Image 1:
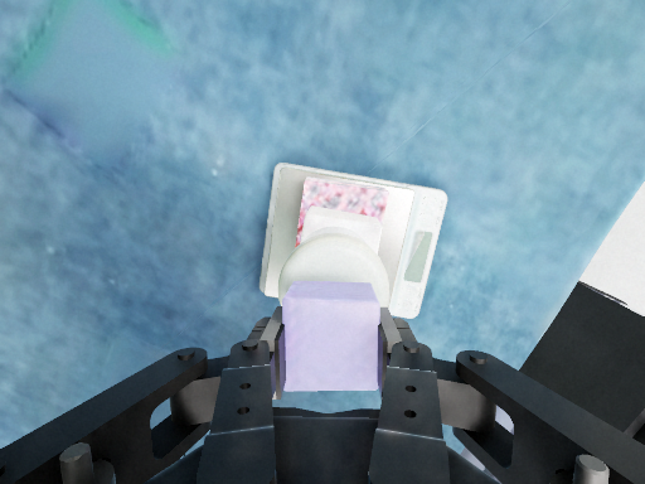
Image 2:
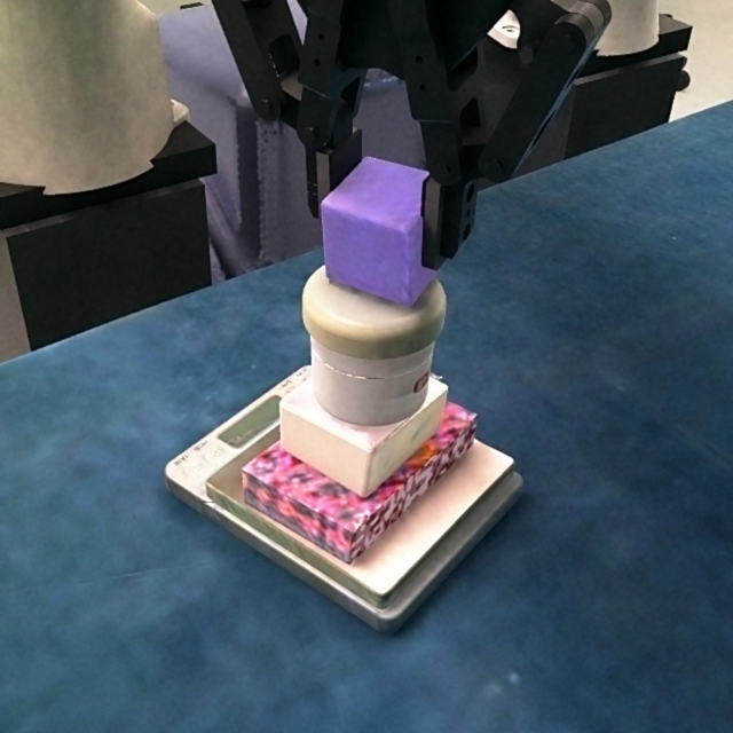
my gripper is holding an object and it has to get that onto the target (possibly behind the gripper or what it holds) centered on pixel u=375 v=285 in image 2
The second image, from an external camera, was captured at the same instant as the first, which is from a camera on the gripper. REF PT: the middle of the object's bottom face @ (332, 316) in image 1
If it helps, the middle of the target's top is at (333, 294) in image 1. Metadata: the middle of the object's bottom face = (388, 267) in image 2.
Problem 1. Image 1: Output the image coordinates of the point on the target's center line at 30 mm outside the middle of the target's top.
(332, 323)

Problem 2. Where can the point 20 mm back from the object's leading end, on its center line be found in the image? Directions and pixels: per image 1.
(331, 332)

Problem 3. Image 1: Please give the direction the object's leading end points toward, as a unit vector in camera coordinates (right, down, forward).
[0.04, -0.11, 0.99]

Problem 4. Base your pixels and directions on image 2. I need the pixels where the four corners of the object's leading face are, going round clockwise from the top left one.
(365, 229), (451, 254), (412, 308), (322, 280)

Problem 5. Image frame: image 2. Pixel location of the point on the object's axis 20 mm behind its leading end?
(387, 225)

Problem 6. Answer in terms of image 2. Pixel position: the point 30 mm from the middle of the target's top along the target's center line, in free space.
(378, 216)

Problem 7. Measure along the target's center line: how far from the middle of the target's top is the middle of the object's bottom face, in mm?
3.1 mm

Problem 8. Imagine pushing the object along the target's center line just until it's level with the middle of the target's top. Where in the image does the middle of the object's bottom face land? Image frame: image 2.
(387, 274)

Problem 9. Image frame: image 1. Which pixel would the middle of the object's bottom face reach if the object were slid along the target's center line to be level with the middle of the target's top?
(332, 314)

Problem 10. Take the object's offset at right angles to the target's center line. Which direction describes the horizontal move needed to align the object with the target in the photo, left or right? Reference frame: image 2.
Left

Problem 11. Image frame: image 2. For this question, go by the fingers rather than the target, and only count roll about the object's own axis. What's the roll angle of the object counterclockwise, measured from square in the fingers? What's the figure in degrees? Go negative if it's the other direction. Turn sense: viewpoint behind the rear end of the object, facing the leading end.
0.6

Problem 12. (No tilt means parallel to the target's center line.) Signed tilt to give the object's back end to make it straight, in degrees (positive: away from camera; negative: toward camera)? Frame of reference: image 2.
+6.5°

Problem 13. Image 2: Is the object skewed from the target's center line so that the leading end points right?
yes

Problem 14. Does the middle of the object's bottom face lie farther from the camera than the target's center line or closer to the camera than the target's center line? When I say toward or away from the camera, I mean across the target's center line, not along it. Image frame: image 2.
farther

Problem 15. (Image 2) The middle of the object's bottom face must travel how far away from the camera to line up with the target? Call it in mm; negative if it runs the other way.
-8.8
